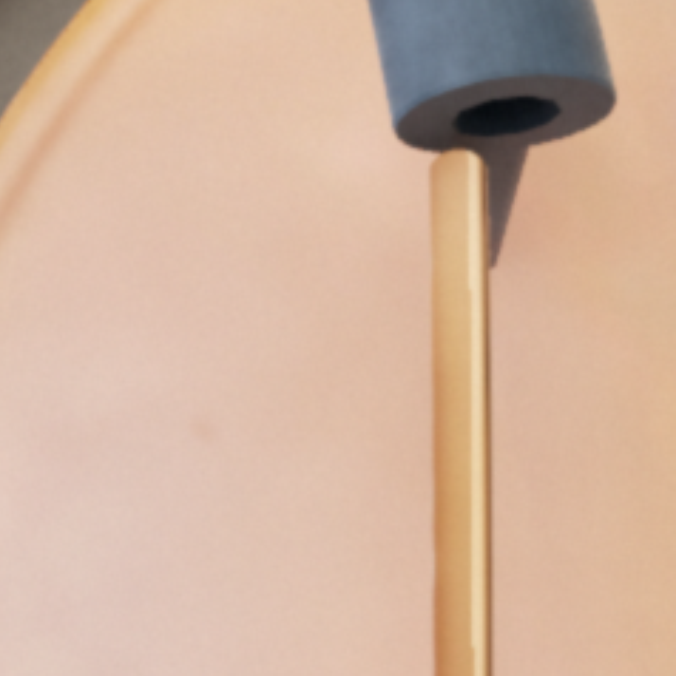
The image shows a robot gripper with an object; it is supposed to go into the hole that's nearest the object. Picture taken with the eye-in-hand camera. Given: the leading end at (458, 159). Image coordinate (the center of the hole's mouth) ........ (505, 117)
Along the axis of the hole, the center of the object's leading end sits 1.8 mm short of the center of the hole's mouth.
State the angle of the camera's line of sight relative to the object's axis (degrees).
60.4
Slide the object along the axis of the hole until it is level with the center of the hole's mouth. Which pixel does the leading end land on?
(455, 144)
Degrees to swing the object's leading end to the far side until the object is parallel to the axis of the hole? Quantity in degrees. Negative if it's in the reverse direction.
-11.4
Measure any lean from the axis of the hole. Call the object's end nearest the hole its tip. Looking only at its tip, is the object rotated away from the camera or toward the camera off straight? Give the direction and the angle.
Away from the camera, 11.4°
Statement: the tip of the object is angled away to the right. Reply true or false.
true
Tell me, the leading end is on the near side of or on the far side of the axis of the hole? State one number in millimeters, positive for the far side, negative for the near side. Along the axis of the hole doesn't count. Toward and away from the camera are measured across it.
5.7
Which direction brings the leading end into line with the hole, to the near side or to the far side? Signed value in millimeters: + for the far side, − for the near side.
-5.7
